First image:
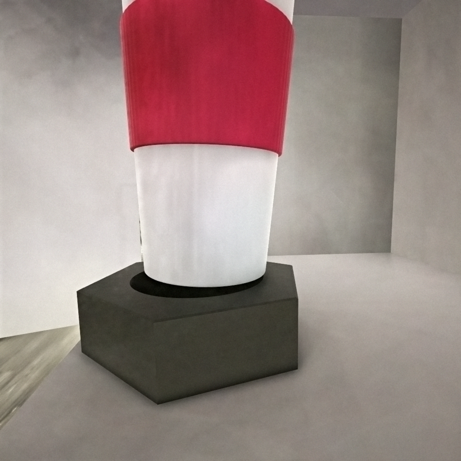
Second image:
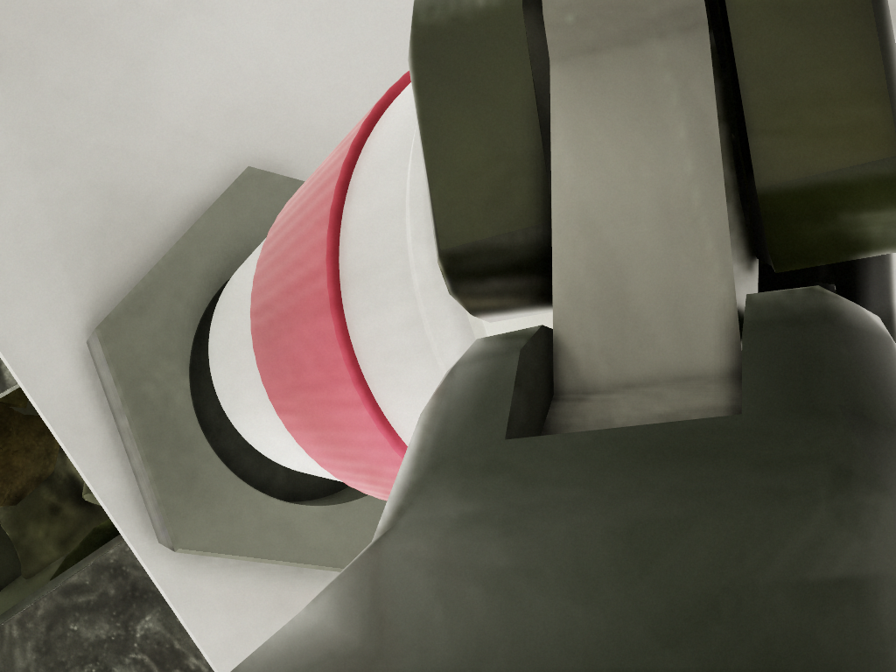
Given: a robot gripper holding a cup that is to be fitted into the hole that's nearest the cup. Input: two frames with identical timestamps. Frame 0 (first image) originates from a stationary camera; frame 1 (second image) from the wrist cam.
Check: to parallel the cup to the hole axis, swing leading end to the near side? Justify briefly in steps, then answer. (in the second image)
If it were straight, the cup would be seen about 18° from end-on
It's seen about 20° from end-on
Its rear end leans 20 - 18 = 2° to the far side, so its leading end points to the near side
=> no

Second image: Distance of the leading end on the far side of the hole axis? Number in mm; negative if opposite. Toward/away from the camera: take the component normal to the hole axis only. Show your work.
The second image: leading end at [330, 352], hole at [322, 373]
The first image: leading end at [205, 268], hole at [198, 275]
Let g be the gap along the axis, d the offset away from the second image's camera, and s the offset downward in the second image
s ≈ -5.1 mm
In the second image it looks 3.6 mm out along the axis: 0.29 g + 0.96 d + 0.03 s = 3.6
In the first image it looks 3.8 mm out along the axis: 0.97 g - 0.08 d - 0.25 s = 3.8
Solving: g = 2.9 mm, d = 3.0 mm
=> 3.0

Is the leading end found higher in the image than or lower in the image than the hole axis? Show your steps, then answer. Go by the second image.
Leading end at [330, 352], hole at [322, 373]
Gap along the axis ≈ 2.9 mm
Pushed straight in, it lands at [327, 353]
Its miss has a component of 18.2 px toward the top of the picture
Scale that way ≈ 3.6 px/mm
Offset = 18.2 / 3.6 = 5.1 mm
=> higher
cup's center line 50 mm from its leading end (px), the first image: [207, 179]
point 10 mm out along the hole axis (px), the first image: [197, 258]
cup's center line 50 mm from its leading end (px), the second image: [403, 329]
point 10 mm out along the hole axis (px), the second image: [333, 370]
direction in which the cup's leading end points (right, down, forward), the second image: [-0.44, 0.12, 0.89]
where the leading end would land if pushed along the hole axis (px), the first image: [206, 273]
